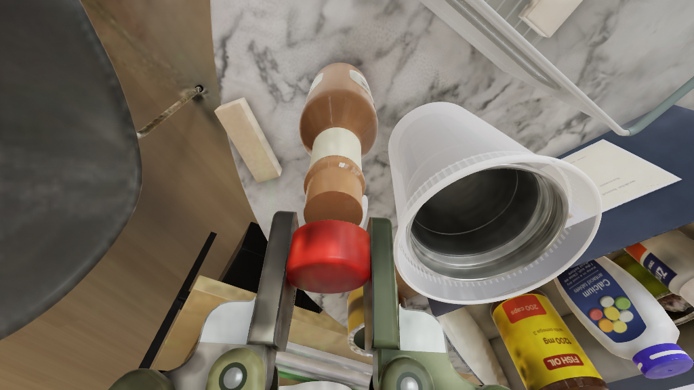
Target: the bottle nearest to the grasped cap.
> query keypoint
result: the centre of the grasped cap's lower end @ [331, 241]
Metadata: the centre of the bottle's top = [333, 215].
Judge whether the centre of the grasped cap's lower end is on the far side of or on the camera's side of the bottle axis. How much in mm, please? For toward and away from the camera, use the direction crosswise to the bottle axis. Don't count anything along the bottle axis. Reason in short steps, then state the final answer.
Leading end at [331, 241], bottle at [333, 215]
Gap along the axis ≈ 19.8 mm
Pushed straight on, it lands at [332, 203]
Its miss has a component of 12.1 px towards the camera
Scale that way ≈ 2.14 px/mm
Offset = 12.1 / 2.14 = 5.7 mm
So: Camera's side, 5.7 mm

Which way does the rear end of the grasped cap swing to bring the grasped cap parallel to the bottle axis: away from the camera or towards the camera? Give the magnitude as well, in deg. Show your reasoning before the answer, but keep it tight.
Leading end at [331, 241]
10 mm back along its center line: [329, 272]
If it were straight, that would be at [330, 266]
The difference has a component of 7.3 px away from the camera
At about 2.38 px/mm, that's 7.3 / 2.38 = 3.1 mm
Its rear end leans asin(3.1 / 10) = 18° that way, so its leading end points towards the camera
So: Towards, 18°

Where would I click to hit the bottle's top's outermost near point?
[334, 190]

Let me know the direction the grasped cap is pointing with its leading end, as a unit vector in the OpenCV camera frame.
[0.01, -0.79, 0.61]
